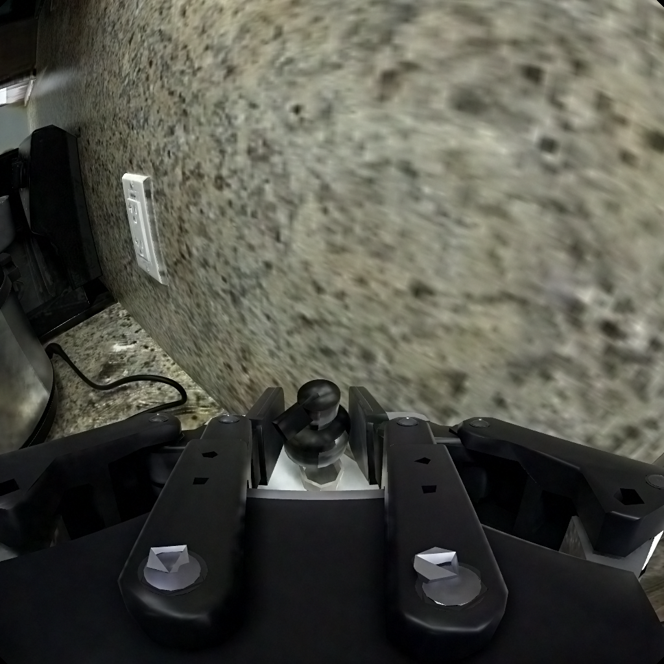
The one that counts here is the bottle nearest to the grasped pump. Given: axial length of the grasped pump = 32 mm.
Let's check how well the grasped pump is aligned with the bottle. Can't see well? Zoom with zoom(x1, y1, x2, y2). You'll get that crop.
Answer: zoom(260, 340, 420, 500)
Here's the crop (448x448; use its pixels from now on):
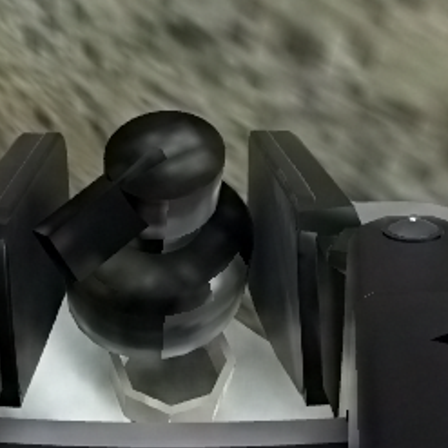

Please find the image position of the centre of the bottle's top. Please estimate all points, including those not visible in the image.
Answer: (172,357)

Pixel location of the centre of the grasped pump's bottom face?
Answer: (155,285)

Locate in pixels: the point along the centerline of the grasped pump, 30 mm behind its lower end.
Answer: (164,154)

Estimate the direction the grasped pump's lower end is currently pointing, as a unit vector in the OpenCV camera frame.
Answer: [-0.07, 0.77, 0.64]

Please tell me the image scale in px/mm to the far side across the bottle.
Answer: 5.5

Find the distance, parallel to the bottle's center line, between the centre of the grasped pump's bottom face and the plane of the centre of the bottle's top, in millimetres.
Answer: 19.1 mm

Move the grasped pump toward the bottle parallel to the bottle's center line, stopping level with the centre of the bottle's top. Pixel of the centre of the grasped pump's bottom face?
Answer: (149,345)

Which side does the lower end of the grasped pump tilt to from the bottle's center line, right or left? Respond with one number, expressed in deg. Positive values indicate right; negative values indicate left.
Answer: +1

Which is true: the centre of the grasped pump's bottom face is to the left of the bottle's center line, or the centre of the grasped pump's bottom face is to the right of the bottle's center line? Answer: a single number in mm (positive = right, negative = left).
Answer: -3.8

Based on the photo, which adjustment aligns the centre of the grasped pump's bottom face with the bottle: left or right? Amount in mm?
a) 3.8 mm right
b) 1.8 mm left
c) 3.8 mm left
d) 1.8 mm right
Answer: a

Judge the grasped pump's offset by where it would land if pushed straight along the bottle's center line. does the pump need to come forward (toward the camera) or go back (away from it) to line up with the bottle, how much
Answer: forward, 1.6 mm

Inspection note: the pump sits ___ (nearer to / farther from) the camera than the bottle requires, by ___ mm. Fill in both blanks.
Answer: Farther from, 1.6 mm
